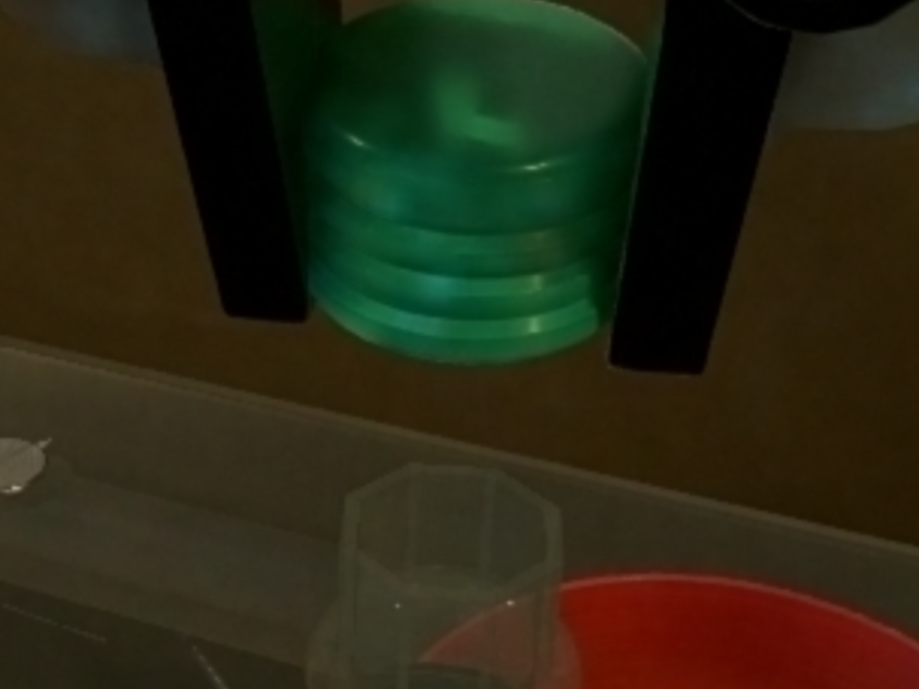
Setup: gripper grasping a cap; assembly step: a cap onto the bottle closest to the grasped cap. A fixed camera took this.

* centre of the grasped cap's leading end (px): (467, 263)
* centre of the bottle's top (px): (451, 528)
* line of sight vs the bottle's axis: 53°
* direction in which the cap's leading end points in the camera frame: [0.02, 0.75, 0.66]
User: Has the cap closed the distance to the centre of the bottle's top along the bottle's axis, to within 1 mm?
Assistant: no
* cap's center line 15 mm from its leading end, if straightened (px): (479, 78)
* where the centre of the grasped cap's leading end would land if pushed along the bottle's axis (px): (448, 544)
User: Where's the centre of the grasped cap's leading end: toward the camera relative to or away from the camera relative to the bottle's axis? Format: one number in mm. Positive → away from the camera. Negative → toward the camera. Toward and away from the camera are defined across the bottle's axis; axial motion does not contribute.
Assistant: -2
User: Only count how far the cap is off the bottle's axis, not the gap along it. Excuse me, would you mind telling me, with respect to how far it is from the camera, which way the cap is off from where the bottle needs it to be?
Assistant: Too near the camera
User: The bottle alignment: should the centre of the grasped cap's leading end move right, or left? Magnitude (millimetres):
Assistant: 0 mm
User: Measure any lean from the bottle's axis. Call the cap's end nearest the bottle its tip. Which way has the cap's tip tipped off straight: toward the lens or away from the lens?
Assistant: Away from the lens, by 8°.
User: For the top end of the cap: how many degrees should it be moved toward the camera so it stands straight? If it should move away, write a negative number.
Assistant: -8°
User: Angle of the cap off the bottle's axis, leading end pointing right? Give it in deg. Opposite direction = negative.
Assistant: 0
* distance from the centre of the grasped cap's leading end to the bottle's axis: 2 mm
